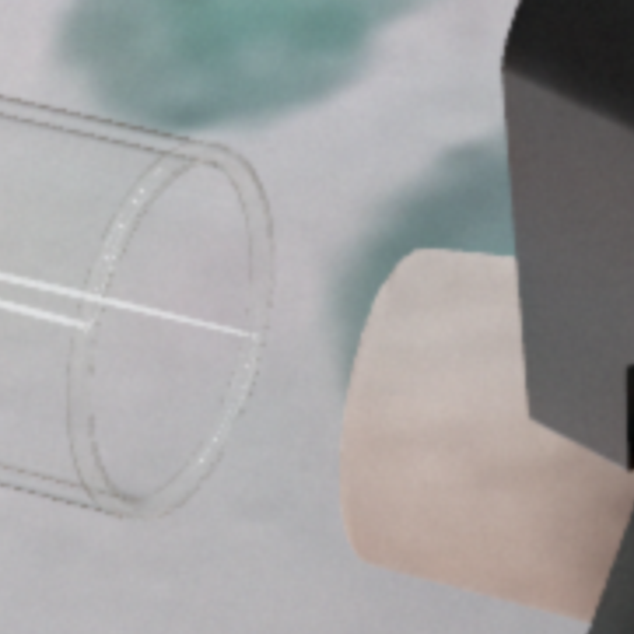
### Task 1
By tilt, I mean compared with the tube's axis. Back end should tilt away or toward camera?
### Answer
toward

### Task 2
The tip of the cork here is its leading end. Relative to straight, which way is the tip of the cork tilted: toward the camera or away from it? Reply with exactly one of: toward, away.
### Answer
toward

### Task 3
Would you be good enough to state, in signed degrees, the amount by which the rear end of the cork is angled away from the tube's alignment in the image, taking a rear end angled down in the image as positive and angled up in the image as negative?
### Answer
-3.3°

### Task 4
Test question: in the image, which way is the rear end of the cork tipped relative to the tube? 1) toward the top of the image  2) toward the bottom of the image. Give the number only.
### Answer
1

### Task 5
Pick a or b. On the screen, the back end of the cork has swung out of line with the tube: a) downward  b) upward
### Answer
b

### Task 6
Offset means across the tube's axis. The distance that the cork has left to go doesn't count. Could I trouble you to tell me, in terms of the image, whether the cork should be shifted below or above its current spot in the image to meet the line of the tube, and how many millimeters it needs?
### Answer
Above, 1 mm

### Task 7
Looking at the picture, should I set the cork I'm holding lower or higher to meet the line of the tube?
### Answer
higher

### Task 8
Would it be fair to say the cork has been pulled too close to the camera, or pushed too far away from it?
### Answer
pushed
